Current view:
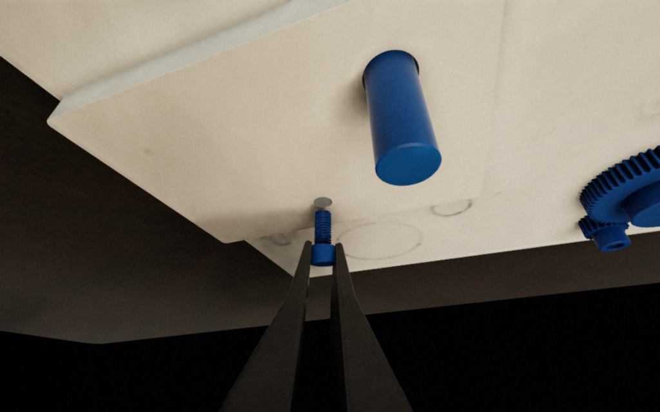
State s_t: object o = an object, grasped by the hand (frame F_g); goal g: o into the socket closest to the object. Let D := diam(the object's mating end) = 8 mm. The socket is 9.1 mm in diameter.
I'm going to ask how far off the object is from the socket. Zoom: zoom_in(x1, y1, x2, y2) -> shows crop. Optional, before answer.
zoom_in(270, 170, 380, 280)
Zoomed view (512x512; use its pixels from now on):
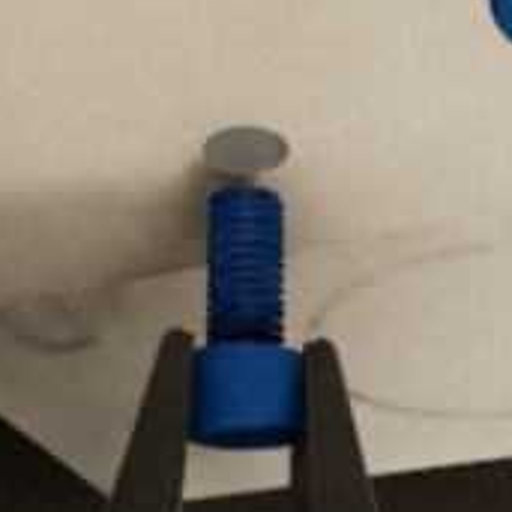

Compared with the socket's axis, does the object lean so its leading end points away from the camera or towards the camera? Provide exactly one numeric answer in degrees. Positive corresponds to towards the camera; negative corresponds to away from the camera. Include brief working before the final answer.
If it were straight, the object would be seen about 58° from end-on
It's seen about 69° from end-on
Its back end leans 69 - 58 = 11° away from the camera, so its leading end points towards the camera
Answer: 11

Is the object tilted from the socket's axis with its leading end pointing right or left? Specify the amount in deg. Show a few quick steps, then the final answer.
Leading end at [246, 200]
20 mm back along its center line: [244, 386]
If it were straight, that would be at [245, 374]
The difference has a component of 1.2 px left
At about 10.1 px/mm, that's 1.2 / 10.1 = 0.1 mm
Its back end leans asin(0.1 / 20) = 0° that way
Answer: 0 degrees
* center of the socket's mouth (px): [245, 151]
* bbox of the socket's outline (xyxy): [203, 127, 288, 174]
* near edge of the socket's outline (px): [246, 127]
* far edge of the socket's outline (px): [245, 174]
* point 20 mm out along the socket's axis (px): [245, 317]
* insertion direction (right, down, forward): [-0.01, -0.84, 0.55]
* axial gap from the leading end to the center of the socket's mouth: 6.4 mm
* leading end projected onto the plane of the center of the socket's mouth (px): [246, 150]
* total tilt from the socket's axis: 10 degrees
